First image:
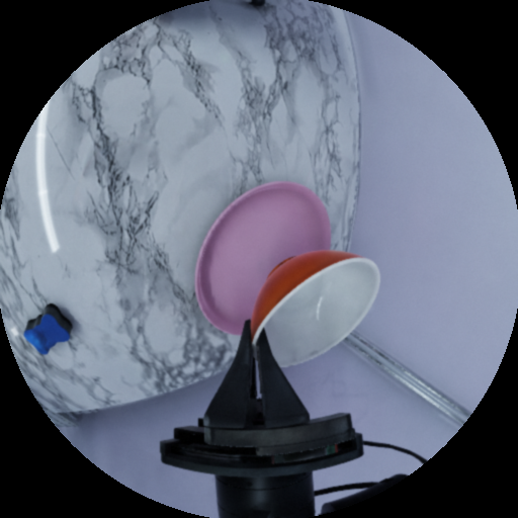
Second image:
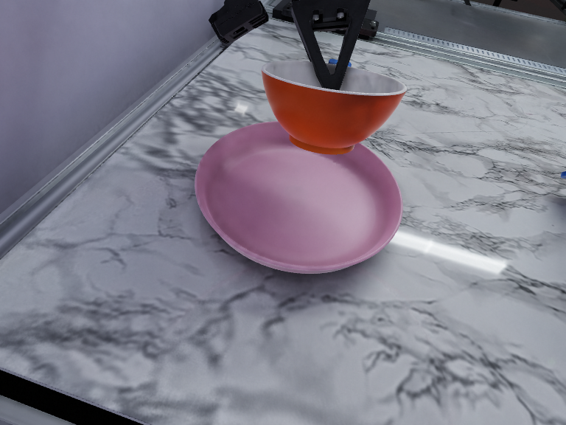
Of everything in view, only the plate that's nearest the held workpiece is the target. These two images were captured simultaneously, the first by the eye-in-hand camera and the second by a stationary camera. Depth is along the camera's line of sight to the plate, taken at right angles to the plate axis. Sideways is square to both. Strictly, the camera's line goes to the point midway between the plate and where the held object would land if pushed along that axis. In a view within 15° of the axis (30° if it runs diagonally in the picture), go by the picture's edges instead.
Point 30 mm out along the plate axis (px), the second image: (306, 155)
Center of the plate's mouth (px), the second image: (301, 179)
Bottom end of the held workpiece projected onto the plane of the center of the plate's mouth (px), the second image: (313, 172)
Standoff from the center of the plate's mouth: 37.5 mm
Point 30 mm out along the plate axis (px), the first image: (297, 281)
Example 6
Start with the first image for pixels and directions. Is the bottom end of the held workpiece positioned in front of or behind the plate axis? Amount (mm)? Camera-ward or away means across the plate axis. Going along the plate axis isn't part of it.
17.7 mm in front
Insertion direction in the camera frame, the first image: [-0.56, -0.38, 0.74]
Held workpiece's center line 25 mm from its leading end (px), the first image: (305, 299)
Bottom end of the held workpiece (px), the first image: (292, 282)
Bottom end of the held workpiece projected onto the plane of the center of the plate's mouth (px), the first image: (269, 266)
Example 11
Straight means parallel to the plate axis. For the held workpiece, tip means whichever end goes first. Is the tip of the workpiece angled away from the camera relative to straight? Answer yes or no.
yes
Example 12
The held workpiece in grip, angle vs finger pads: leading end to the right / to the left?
Left
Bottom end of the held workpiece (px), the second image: (321, 141)
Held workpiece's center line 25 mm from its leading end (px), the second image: (326, 113)
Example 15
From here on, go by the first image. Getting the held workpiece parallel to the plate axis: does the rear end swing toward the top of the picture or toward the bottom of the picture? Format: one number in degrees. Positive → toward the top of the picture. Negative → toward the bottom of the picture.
+13
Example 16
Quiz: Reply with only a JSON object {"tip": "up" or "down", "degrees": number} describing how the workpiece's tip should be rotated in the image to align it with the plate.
{"tip": "down", "degrees": 13}
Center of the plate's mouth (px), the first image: (280, 269)
